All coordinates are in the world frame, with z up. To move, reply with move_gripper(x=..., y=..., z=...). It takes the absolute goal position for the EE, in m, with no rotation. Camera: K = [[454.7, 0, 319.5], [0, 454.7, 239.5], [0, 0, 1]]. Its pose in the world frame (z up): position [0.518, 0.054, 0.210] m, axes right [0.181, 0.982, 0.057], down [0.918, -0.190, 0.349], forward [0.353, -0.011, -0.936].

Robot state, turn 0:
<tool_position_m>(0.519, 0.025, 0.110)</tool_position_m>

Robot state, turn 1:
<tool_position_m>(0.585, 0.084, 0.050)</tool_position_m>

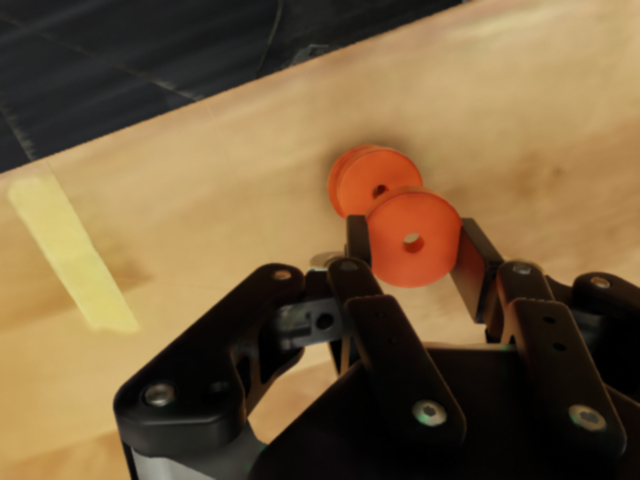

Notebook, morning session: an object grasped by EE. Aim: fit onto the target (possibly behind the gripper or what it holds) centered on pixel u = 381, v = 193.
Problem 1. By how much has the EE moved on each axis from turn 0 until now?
(0.066, 0.059, -0.060)

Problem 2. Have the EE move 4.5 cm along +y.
move_gripper(x=0.585, y=0.129, z=0.050)

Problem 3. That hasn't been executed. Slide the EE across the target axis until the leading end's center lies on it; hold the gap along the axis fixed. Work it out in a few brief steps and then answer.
Now at (0.585, 0.084, 0.050)
Move by (-0.008, -0.004, 0.000)
x: 0.585 - 0.008 = 0.577
y: 0.084 - 0.004 = 0.080
z: 0.050 + 0.000 = 0.050
Answer: move_gripper(x=0.577, y=0.080, z=0.050)
